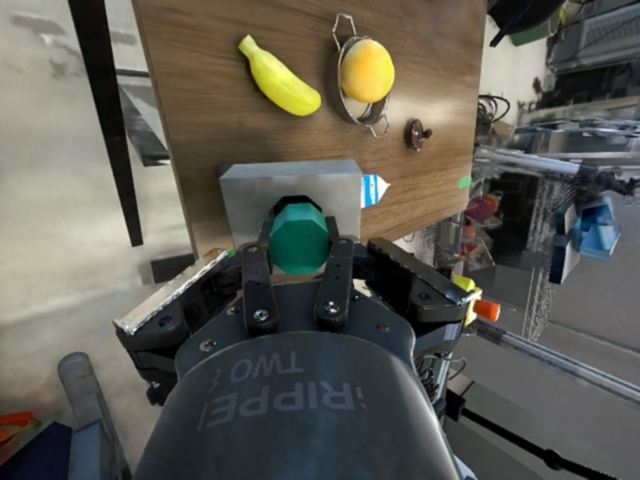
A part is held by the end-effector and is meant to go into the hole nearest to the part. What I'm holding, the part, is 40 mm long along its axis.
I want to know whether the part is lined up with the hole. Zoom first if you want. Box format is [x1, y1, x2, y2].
[250, 170, 370, 290]
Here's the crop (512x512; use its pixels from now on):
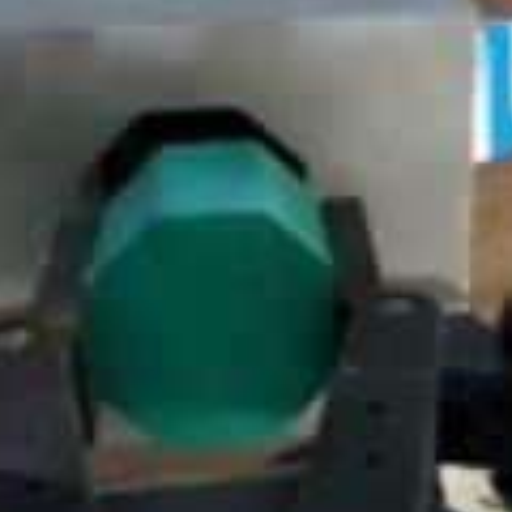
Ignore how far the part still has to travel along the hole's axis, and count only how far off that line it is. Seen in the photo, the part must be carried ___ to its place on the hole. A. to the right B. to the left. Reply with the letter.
B
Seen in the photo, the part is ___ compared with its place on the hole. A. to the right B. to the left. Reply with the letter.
A
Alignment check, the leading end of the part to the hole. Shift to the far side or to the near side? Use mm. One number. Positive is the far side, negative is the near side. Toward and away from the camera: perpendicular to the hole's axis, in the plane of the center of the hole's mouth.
-3.6
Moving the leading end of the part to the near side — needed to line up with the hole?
Yes
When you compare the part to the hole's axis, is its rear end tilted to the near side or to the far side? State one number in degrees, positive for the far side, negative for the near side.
-6
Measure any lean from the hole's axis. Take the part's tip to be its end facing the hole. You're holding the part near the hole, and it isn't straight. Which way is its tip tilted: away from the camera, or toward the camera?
away
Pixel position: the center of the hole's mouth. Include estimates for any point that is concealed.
(197, 214)
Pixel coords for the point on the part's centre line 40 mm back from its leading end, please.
(213, 338)
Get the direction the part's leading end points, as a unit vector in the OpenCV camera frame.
[-0.06, -0.39, 0.92]
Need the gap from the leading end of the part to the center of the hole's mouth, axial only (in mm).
3.8 mm
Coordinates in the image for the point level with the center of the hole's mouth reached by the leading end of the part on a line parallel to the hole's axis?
(215, 234)
